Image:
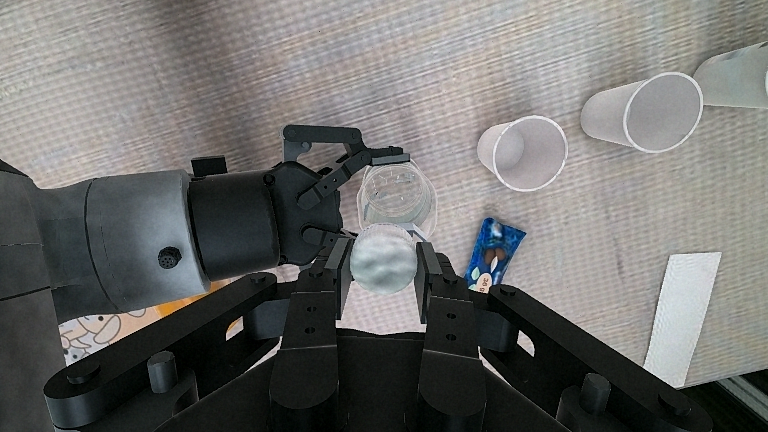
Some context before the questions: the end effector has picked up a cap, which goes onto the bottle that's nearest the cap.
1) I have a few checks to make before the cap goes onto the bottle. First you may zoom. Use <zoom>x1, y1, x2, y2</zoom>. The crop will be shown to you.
<zoom>300, 180, 480, 360</zoom>
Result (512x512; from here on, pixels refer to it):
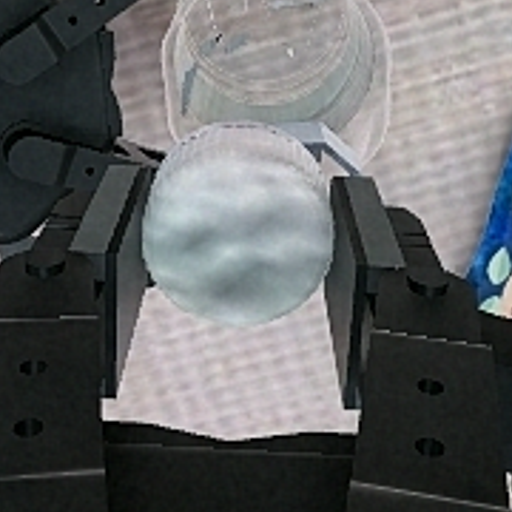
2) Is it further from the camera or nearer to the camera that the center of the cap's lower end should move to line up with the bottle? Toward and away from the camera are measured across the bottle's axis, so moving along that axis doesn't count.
Further
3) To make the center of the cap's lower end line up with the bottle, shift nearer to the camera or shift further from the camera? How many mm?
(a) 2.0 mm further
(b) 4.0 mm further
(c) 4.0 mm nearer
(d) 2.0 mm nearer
b
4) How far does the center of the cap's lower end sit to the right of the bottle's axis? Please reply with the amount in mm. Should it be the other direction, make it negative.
-10.8
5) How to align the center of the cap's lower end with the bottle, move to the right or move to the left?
Right
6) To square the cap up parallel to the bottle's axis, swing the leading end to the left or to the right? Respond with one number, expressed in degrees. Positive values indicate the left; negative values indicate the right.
2
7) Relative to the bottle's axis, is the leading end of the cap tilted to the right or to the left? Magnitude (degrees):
Right, 2°
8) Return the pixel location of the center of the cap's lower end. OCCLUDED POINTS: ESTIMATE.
(239, 203)
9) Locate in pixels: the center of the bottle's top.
(299, 206)
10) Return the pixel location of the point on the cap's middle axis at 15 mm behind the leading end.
(237, 239)
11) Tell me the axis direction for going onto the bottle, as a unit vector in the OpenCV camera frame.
[0.00, -0.28, 0.96]
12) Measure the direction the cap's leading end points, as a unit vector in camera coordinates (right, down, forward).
[0.02, -0.29, 0.96]
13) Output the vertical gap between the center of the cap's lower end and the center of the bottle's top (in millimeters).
5.6 mm
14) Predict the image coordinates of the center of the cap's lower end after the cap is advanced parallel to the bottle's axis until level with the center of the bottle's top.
(239, 191)
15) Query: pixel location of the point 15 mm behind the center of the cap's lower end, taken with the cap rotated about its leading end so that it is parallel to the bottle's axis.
(240, 238)
